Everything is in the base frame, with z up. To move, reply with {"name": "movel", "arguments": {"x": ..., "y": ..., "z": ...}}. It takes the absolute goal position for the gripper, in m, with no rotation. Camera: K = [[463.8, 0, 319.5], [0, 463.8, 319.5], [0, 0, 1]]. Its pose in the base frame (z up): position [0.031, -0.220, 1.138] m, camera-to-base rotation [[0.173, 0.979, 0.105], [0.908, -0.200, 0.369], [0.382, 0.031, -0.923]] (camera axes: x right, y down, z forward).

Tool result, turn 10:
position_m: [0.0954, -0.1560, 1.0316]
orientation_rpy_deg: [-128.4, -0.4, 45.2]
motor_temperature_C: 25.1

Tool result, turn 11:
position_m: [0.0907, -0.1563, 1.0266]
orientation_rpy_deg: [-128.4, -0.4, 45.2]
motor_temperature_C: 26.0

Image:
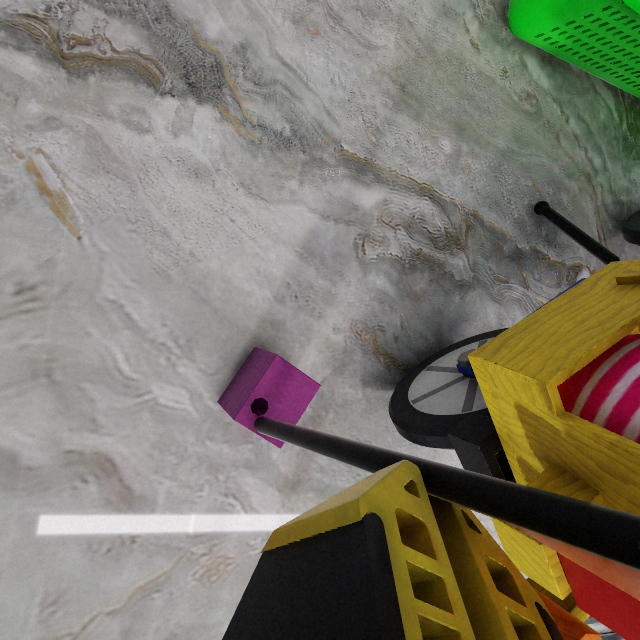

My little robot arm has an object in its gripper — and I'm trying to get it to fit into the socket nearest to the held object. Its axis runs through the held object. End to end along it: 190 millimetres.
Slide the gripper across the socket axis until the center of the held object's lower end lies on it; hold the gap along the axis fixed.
{"name": "movel", "arguments": {"x": 0.0825, "y": -0.1541, "z": 1.0266}}
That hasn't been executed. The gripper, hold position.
{"name": "movel", "arguments": {"x": 0.0907, "y": -0.1563, "z": 1.0266}}
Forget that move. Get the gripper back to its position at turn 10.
{"name": "movel", "arguments": {"x": 0.0954, "y": -0.1560, "z": 1.0316}}
